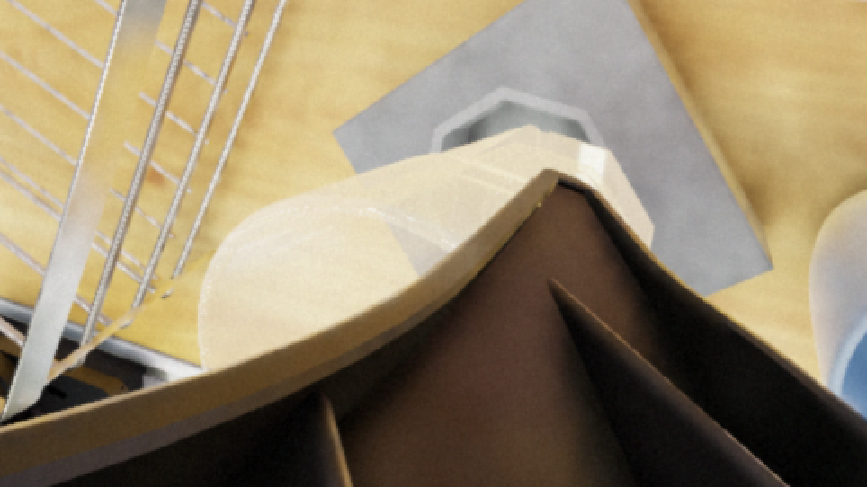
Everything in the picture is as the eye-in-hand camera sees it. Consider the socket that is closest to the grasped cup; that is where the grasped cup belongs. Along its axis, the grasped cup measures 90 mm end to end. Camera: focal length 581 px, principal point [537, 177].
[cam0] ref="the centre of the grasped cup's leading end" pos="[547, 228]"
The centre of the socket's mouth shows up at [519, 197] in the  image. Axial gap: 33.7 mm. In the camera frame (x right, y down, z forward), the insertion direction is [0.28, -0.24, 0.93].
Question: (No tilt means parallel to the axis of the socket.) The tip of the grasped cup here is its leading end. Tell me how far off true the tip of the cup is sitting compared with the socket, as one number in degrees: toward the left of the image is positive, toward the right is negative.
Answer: -4.6°
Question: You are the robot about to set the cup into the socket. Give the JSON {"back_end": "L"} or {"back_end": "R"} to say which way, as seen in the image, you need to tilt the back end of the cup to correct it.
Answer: {"back_end": "R"}
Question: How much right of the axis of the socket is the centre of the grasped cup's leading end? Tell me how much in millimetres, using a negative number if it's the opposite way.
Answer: 20
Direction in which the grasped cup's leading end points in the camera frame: [0.35, -0.30, 0.89]
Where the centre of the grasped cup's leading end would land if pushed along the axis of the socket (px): [571, 198]
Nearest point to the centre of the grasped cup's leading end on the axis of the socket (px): [487, 226]
